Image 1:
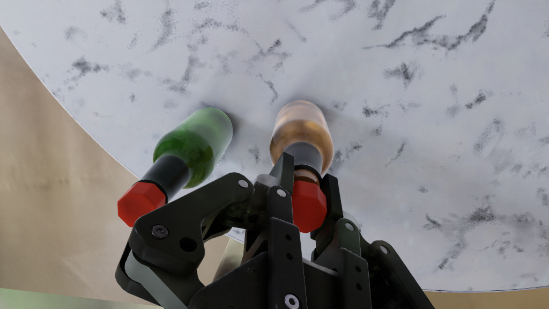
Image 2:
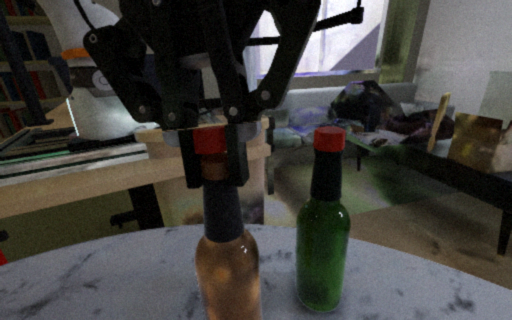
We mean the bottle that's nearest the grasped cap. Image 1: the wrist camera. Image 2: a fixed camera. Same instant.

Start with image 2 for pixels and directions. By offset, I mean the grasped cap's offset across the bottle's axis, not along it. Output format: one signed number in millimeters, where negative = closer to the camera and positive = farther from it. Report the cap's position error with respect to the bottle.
1.7

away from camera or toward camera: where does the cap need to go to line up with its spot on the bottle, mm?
toward camera, 1.7 mm

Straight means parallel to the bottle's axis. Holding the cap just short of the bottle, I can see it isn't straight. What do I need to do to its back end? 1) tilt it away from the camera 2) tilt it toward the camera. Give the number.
2
